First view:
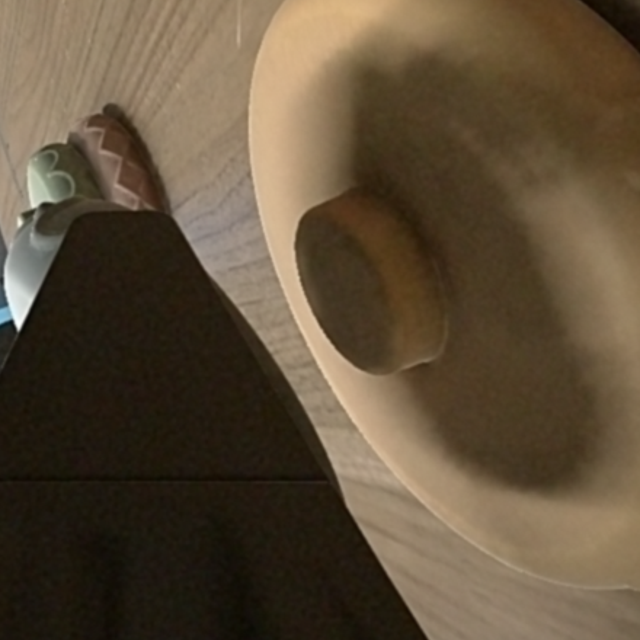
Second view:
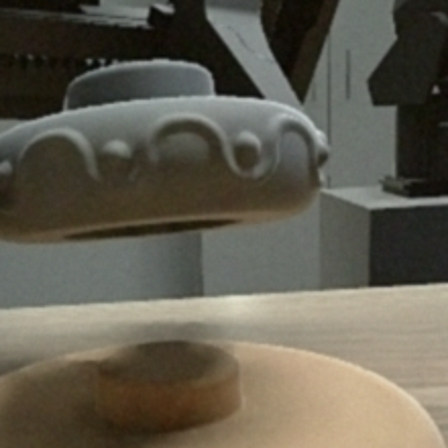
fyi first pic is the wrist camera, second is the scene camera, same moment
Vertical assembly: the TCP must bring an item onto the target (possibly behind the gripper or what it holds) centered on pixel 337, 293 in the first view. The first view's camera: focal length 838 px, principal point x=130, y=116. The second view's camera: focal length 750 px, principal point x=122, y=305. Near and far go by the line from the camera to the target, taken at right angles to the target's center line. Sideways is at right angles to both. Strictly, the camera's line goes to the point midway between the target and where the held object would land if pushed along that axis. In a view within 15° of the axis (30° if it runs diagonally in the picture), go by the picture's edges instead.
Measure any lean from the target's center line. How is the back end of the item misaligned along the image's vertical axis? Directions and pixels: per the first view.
Tilted down
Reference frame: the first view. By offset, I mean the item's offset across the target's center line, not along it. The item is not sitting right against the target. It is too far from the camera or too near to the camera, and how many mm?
Too near to the camera, by 1.0 mm.
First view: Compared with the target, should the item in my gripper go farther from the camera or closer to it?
It should go farther from the camera.
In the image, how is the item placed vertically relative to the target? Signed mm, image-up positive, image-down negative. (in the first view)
-3.9 mm
